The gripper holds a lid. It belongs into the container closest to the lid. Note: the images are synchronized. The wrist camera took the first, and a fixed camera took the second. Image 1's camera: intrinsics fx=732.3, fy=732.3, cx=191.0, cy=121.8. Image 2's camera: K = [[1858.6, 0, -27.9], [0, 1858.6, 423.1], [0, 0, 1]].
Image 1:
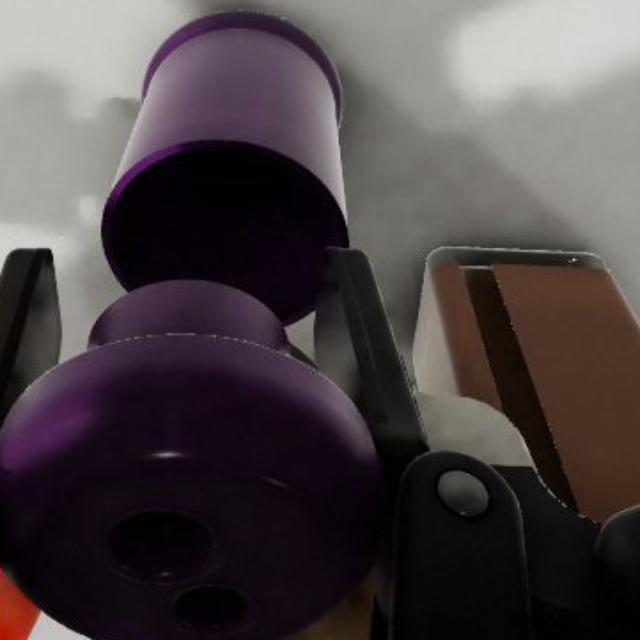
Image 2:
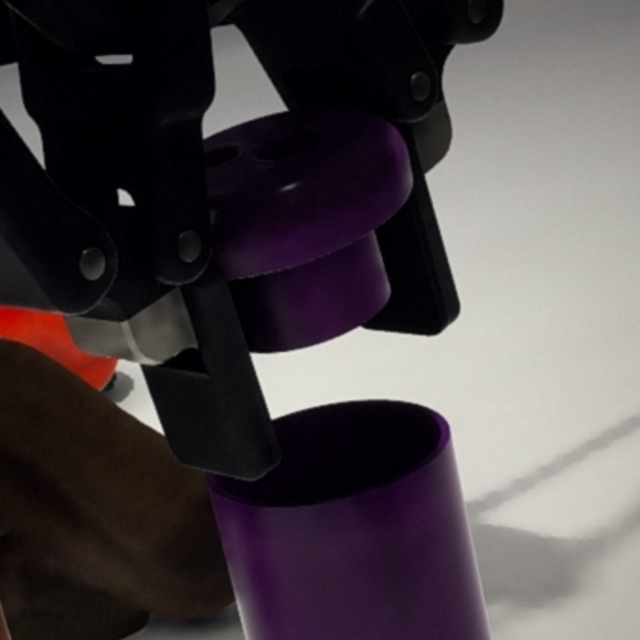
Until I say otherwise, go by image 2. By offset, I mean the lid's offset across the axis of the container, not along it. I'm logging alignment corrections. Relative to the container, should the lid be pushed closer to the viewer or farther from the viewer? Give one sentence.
It should be pushed closer to the viewer.

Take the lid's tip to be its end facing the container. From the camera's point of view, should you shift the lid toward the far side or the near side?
The near side

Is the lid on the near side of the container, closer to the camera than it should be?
No

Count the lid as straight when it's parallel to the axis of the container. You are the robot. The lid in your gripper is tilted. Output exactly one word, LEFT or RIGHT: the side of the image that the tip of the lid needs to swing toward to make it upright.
LEFT

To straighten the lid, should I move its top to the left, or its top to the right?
Top to the right

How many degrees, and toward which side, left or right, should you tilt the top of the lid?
4 degrees, right

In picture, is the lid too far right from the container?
Yes

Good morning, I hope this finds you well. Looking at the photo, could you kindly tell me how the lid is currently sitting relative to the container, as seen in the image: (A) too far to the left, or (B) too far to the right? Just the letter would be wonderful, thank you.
B

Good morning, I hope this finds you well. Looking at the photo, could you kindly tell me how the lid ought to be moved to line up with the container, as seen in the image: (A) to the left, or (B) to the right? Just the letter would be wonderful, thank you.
A

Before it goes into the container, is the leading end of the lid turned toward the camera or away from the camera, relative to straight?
away
